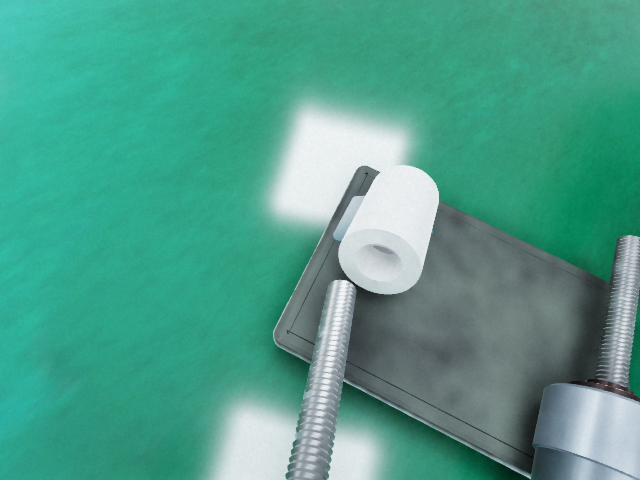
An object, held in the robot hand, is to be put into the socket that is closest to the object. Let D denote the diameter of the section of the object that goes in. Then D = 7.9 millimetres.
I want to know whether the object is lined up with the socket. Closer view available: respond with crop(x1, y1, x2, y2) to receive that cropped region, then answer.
crop(260, 200, 440, 380)
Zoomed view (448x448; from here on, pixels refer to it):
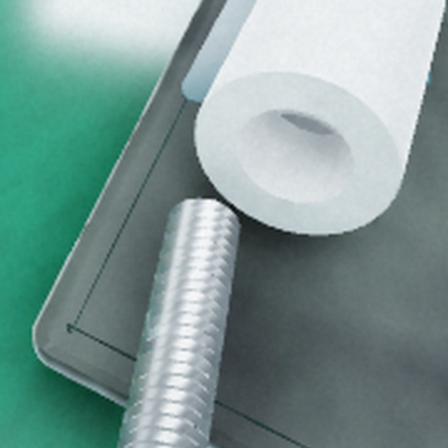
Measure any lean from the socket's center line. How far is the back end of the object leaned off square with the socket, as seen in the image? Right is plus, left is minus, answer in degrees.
10°
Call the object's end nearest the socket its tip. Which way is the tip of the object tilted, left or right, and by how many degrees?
Left, 10 degrees
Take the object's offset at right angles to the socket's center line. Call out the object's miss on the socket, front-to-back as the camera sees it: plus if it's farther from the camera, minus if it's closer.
+6.6 mm
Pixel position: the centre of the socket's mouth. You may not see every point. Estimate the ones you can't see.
[294, 157]
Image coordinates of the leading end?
[203, 224]
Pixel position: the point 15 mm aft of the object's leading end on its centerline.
[183, 335]
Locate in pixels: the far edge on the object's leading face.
[195, 247]
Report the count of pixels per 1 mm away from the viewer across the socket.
6.7
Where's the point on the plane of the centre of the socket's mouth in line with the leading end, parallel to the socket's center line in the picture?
[226, 174]
